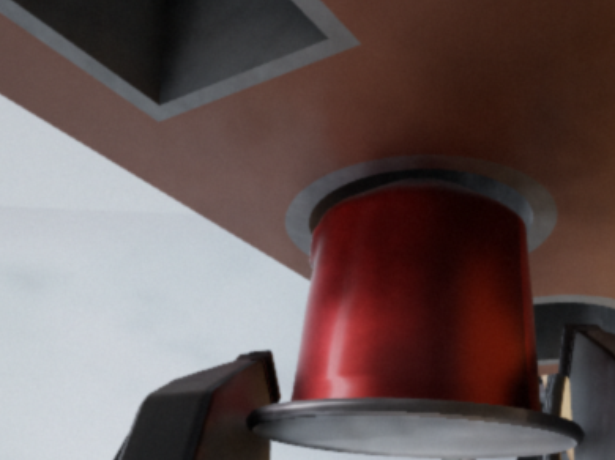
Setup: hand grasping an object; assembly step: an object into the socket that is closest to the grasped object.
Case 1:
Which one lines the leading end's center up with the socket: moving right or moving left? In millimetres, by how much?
Left, 1 mm
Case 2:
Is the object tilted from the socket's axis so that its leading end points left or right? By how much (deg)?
Right, 3.7 degrees
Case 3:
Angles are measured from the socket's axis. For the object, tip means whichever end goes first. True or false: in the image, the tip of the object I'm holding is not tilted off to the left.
True
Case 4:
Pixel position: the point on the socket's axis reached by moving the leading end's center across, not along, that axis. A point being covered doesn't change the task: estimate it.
(421, 239)
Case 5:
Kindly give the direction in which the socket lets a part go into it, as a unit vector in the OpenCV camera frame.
[-0.01, -0.97, 0.24]
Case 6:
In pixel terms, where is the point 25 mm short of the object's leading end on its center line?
(414, 412)
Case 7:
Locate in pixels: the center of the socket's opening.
(420, 226)
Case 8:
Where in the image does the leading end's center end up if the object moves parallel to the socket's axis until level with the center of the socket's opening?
(424, 183)
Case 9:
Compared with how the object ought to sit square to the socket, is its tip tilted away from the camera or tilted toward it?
Toward it
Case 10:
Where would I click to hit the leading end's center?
(424, 197)
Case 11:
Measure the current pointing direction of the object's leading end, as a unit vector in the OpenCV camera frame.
[0.05, -0.99, 0.13]
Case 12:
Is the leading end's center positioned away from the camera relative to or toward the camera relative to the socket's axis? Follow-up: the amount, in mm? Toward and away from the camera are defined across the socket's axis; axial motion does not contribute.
Toward, 11 mm
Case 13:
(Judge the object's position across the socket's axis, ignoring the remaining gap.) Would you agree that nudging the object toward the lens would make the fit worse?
Yes
